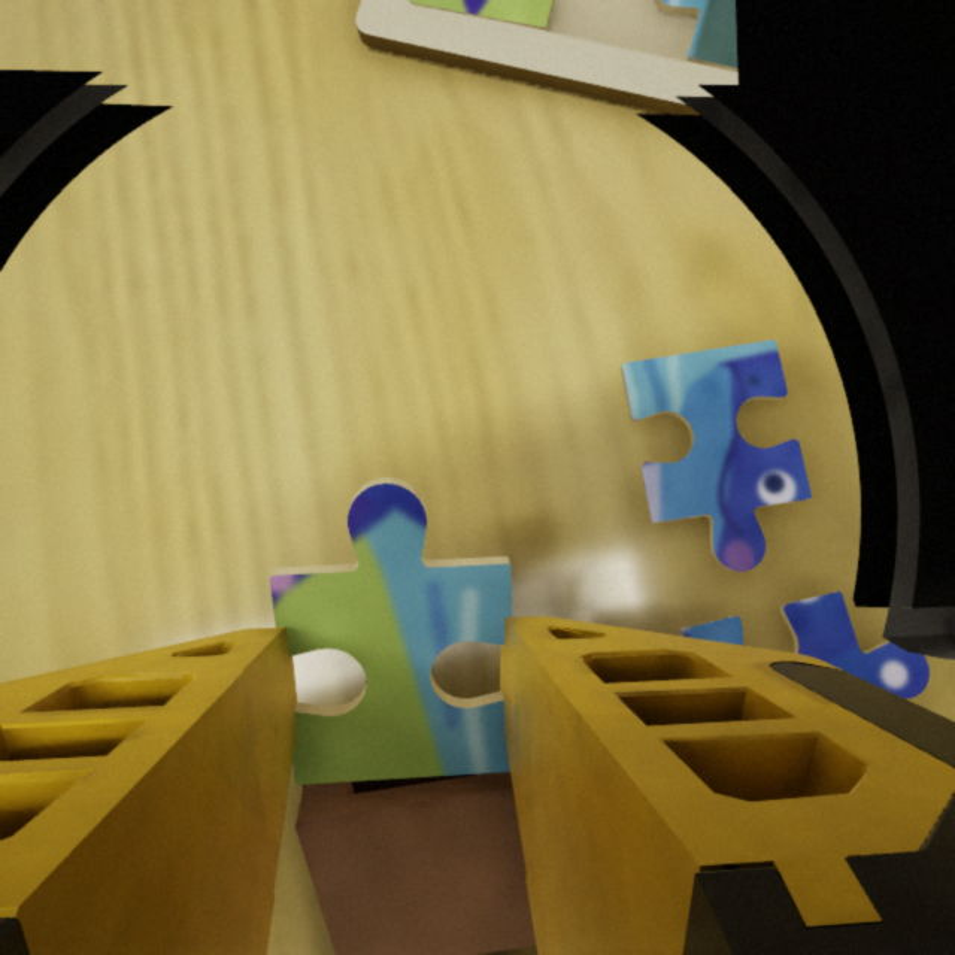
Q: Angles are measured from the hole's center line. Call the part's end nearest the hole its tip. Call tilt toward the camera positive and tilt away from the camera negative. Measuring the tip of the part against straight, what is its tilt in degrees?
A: +3.0°

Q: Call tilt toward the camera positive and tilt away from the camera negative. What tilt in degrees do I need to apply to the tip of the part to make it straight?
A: -3.0°

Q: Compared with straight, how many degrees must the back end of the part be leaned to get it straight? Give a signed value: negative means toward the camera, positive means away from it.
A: -3.0°

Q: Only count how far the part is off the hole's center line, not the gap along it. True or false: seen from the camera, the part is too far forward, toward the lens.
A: True

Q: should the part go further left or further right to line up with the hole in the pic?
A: further right

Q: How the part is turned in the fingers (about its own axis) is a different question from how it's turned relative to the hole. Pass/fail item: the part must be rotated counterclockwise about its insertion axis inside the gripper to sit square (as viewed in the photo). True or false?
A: True

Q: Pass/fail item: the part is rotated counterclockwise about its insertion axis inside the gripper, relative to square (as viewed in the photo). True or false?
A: False

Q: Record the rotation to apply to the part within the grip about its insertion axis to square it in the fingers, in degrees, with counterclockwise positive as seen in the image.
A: +1.6°

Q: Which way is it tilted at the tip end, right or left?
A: left
